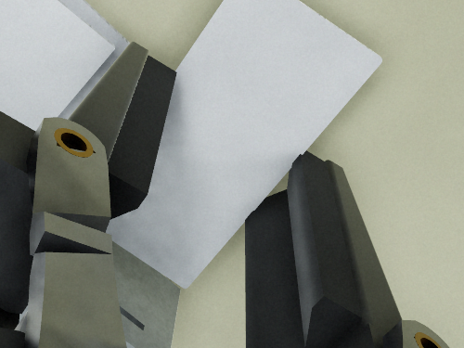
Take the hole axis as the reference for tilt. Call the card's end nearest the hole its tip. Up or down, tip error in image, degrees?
Down 10.7°
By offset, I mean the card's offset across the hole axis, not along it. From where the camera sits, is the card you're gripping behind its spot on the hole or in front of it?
Behind
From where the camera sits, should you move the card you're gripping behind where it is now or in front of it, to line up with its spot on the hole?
In front
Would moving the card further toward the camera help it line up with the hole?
Yes
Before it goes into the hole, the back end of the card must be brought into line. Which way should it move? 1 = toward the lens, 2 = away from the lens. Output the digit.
2
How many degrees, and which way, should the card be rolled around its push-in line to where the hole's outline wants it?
6.1° counterclockwise.
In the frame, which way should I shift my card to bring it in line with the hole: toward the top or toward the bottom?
bottom
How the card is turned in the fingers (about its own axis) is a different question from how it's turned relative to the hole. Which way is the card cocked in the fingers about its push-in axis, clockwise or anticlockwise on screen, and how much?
clockwise, 6.5°
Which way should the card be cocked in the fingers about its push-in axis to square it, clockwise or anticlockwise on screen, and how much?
anticlockwise, 6.5°
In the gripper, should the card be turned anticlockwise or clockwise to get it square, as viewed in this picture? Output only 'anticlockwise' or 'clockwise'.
anticlockwise
